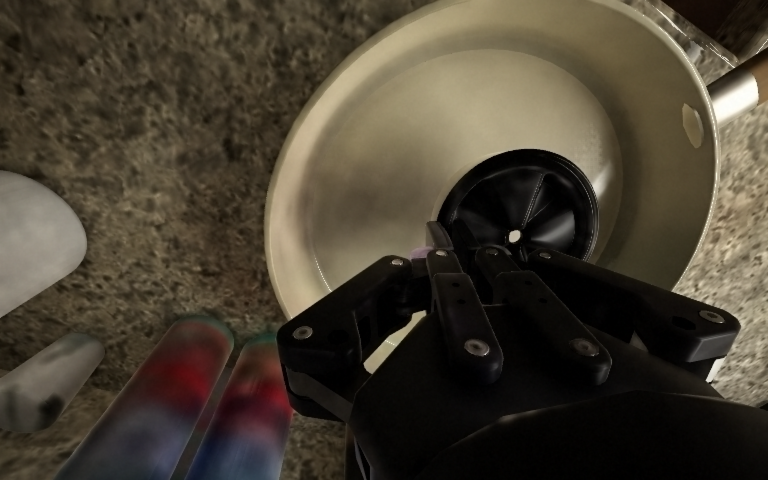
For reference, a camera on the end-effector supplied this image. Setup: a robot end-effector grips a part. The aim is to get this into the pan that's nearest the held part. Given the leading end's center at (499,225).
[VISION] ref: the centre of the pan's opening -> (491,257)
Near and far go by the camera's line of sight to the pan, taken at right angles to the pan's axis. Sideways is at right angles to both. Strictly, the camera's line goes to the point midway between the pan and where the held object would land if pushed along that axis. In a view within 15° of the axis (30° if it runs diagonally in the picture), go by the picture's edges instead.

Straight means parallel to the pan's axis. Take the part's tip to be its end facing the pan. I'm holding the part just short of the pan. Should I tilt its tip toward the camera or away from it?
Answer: Toward the camera.
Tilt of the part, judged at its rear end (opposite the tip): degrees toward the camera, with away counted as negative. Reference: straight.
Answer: 4°
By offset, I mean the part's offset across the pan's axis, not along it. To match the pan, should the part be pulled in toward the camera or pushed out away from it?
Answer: Pushed out
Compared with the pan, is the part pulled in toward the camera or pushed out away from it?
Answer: Pulled in
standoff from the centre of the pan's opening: 3.5 mm
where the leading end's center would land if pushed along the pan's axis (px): (497,223)
